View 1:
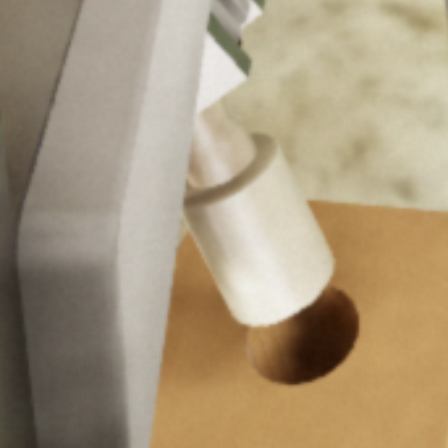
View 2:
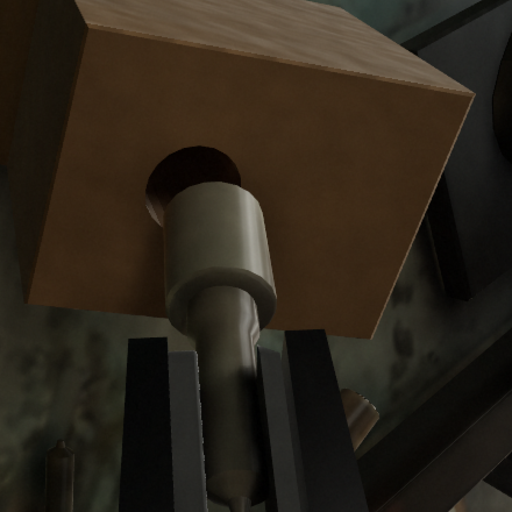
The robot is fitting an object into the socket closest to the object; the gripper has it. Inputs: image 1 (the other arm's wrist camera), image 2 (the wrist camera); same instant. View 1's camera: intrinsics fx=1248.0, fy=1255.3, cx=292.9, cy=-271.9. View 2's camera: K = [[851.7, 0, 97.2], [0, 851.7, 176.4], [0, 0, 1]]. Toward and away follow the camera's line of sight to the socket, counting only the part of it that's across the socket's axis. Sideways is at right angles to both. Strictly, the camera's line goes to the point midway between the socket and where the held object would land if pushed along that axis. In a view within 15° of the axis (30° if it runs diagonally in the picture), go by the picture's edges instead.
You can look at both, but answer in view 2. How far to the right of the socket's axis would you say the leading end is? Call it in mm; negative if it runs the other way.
0
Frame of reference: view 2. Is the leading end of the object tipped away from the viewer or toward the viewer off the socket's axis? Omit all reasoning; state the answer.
toward
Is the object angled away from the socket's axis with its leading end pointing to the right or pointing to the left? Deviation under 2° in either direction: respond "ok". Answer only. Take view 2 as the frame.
right
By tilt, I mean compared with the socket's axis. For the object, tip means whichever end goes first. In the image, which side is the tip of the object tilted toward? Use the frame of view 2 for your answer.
Right
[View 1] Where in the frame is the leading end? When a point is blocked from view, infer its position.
(283, 285)
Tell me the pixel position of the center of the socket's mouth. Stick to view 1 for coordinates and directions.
(302, 332)
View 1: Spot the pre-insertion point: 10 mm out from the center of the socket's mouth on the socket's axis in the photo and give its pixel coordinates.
(282, 274)
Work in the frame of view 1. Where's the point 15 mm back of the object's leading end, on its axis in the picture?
(231, 182)
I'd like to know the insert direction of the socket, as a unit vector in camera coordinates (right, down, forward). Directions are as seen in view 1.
[0.25, 0.89, 0.39]
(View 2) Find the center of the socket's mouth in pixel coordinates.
(193, 191)
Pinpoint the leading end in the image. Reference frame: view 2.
(212, 218)
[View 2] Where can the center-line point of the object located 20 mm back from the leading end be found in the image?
(222, 325)
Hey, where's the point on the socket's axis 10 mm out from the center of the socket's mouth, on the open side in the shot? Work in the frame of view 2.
(211, 223)
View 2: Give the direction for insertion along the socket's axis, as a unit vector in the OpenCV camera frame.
[-0.15, -0.43, 0.89]
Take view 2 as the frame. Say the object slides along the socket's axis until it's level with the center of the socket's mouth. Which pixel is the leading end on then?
(196, 191)
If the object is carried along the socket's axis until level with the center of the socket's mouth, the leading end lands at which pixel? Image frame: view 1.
(301, 335)
